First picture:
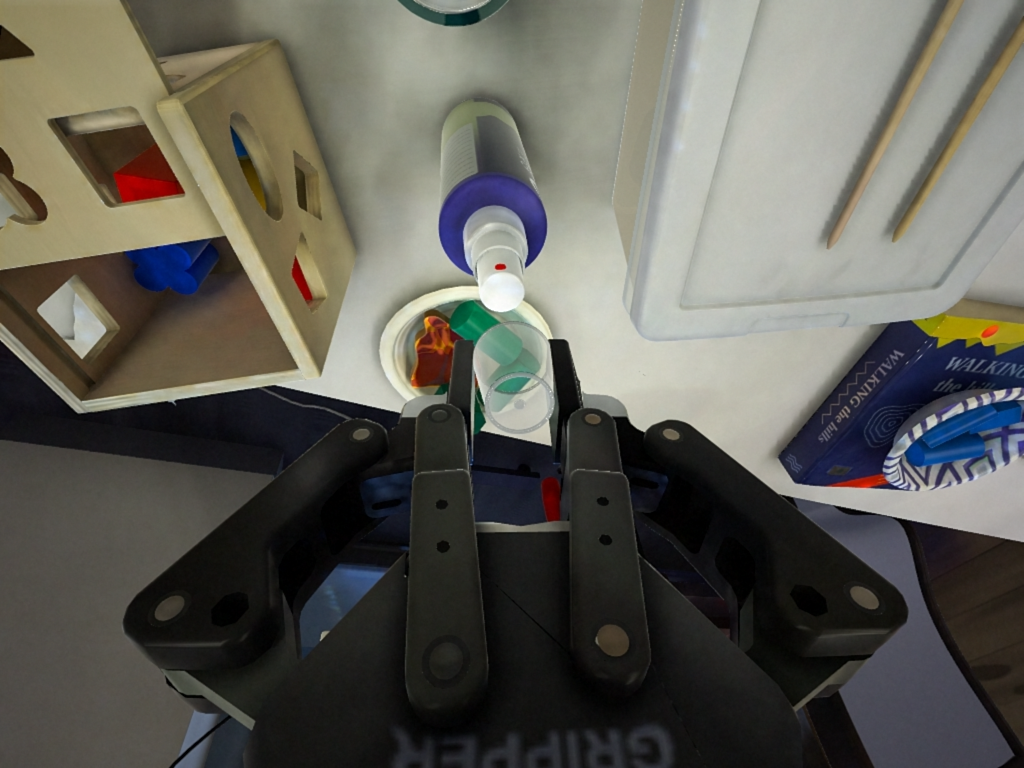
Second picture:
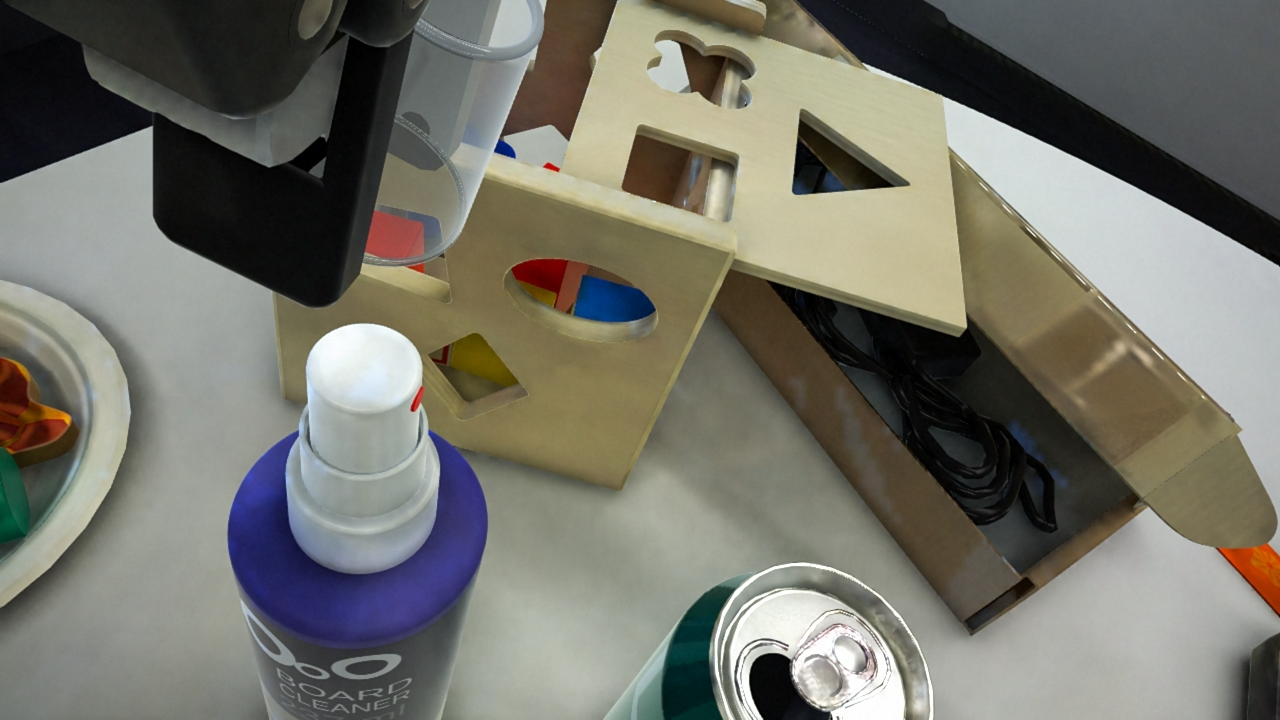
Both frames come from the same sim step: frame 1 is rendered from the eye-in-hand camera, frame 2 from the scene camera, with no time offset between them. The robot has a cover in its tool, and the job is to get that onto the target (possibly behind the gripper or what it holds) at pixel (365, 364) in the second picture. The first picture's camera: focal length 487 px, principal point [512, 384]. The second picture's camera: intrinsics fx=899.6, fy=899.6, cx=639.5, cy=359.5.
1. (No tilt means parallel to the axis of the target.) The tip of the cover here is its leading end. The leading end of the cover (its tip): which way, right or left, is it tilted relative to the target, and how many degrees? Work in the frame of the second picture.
Left, 16°
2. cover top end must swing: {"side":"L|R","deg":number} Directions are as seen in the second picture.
{"side":"L","deg":16}
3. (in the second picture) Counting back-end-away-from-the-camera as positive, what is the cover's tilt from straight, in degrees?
-6 degrees
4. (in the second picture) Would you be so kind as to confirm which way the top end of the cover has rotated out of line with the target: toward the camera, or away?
Toward
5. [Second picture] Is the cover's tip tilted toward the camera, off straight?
No.
